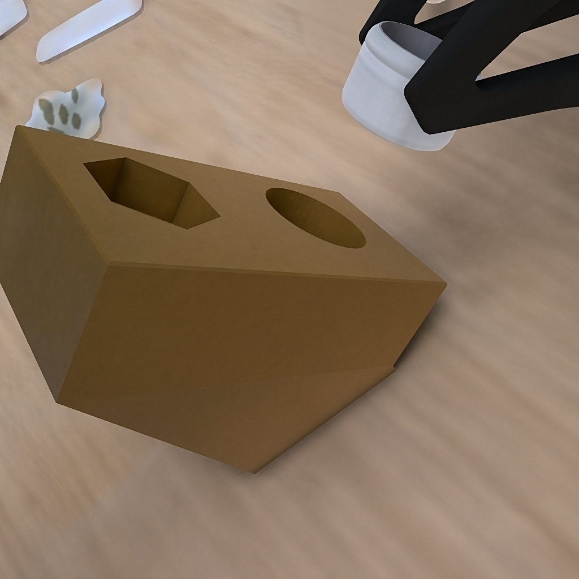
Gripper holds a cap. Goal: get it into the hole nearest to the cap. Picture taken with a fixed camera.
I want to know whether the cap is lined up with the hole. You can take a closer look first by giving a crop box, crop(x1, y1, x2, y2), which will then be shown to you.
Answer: crop(170, 0, 500, 330)
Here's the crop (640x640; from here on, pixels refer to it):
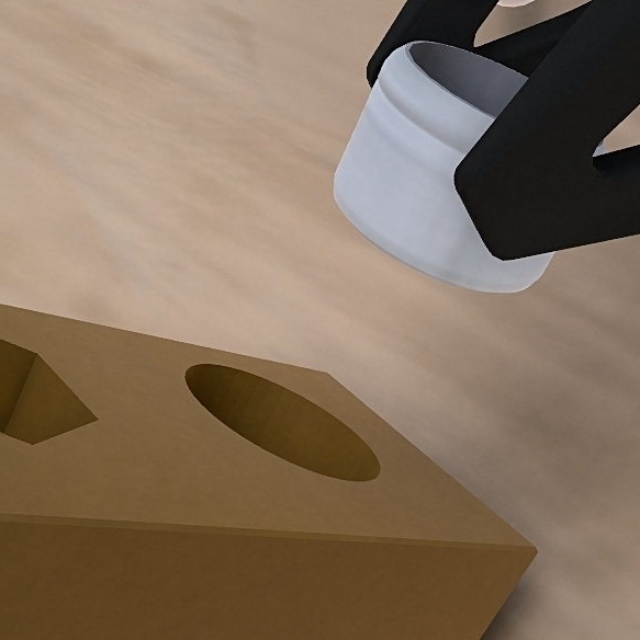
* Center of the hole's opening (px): [284, 420]
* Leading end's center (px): [431, 237]
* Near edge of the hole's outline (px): [265, 450]
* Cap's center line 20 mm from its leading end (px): [498, 104]
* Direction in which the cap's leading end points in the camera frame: [-0.35, 0.72, 0.61]
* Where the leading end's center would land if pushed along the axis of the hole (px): [314, 448]
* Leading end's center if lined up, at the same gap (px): [394, 212]
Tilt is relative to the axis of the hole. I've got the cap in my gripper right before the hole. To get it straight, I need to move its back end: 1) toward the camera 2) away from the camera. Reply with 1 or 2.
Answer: 2
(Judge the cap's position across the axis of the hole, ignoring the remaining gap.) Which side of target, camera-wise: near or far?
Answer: Near.
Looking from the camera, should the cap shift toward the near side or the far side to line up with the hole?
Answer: Far side
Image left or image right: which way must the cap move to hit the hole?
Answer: Image left
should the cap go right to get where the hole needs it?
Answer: no
